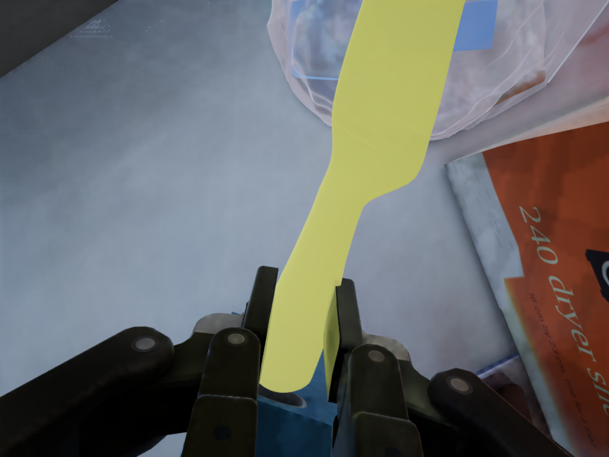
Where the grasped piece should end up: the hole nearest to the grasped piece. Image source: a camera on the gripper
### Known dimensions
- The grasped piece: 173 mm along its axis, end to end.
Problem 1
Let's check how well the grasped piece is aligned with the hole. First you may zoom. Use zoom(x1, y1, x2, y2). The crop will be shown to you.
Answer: zoom(160, 200, 390, 430)
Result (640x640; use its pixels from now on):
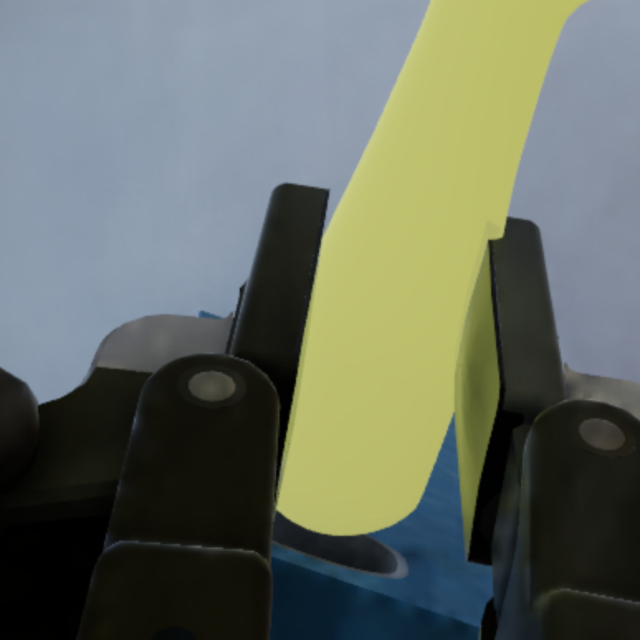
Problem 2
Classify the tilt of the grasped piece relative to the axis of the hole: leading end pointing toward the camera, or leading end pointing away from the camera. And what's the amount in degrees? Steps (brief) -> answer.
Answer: If it were straight, the grasped piece would be seen about 66° from end-on
It's seen about 37° from end-on
Its back end leans 66 - 37 = 29° toward the camera, so its leading end points away from the camera
Answer: 29° away
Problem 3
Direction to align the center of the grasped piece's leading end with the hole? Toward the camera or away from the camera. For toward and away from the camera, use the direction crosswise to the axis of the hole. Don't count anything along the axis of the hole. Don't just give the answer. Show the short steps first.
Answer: Leading end at [322, 526], hole at [303, 530]
Gap along the axis ≈ 2.3 mm
Pushed straight in, it lands at [316, 541]
Its miss has a component of 4.7 px toward the camera
Scale that way ≈ 3.21 px/mm
Offset = 4.7 / 3.21 = 1.5 mm
Answer: away
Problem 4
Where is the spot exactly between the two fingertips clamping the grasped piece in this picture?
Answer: [396, 269]
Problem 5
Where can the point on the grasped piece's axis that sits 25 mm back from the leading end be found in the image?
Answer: [365, 408]
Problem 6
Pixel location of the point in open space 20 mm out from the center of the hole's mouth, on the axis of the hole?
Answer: [356, 402]
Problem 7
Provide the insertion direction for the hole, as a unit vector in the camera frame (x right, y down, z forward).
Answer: [-0.38, 0.92, 0.07]
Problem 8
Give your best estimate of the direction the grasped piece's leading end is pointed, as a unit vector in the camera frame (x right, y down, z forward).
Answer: [-0.26, 0.81, 0.52]
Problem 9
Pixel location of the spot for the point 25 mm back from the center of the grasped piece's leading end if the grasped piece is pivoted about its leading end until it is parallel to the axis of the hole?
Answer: [389, 364]
